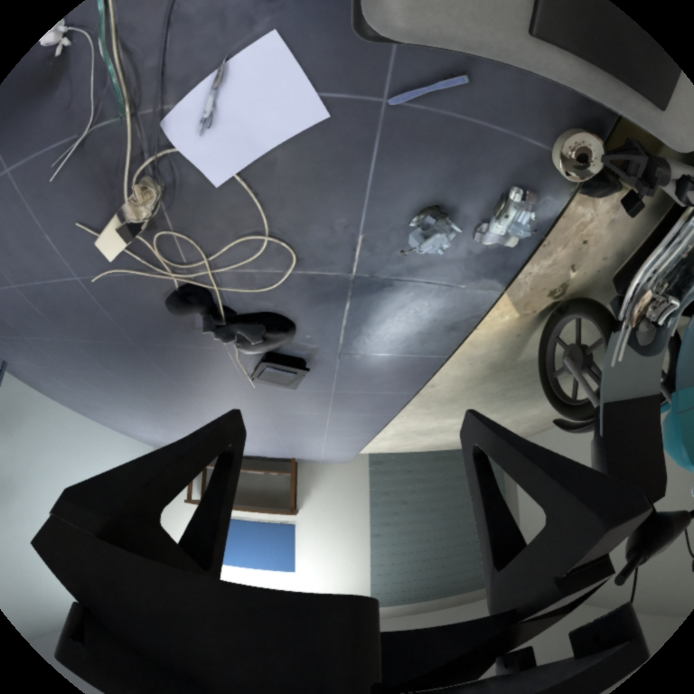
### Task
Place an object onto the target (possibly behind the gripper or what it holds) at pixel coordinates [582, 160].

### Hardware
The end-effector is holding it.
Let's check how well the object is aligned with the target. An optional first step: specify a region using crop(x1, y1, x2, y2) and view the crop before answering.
crop(490, 50, 640, 200)
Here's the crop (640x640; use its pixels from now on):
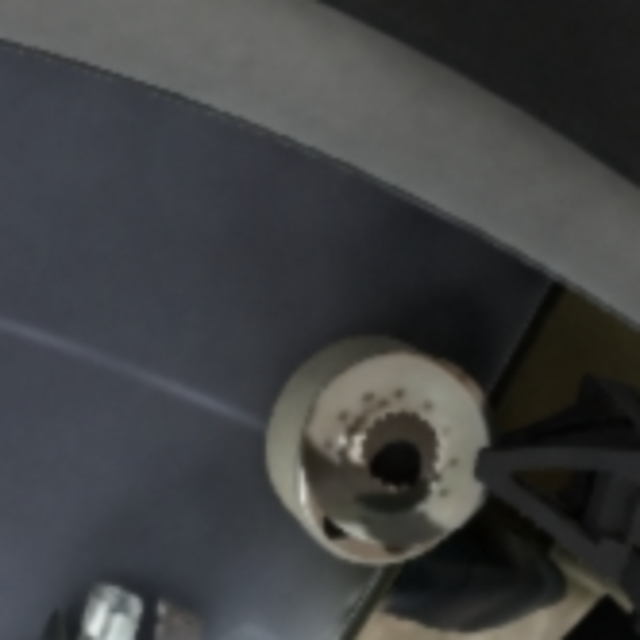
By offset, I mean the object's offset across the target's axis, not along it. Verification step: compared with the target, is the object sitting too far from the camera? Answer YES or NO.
NO
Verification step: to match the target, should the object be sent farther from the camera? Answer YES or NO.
YES
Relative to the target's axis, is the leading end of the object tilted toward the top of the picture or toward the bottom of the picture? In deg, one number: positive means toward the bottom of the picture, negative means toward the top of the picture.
-7
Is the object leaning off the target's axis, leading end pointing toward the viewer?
No
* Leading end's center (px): (401, 450)
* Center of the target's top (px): (397, 471)
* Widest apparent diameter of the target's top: 206 px
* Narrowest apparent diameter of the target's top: 171 px
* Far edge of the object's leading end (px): (465, 517)
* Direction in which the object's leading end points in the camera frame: [0.18, -0.90, 0.40]
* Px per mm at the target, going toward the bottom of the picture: 2.0
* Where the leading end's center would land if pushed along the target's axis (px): (367, 418)
